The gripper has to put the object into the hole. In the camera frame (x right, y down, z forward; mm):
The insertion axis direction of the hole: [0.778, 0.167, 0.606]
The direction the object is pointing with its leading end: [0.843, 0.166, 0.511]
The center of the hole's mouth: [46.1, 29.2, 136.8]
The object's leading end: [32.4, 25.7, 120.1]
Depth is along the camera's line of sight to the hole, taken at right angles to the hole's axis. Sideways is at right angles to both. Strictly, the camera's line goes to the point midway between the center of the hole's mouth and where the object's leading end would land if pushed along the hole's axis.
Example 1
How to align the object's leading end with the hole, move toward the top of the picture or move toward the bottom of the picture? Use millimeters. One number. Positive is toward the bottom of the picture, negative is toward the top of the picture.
-0.6
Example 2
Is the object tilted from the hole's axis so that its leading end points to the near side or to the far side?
near side
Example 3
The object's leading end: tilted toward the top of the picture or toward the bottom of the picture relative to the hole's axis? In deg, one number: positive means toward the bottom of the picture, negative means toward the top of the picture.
+0.7
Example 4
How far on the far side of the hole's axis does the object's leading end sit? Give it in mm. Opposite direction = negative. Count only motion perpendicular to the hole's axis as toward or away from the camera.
-4.7
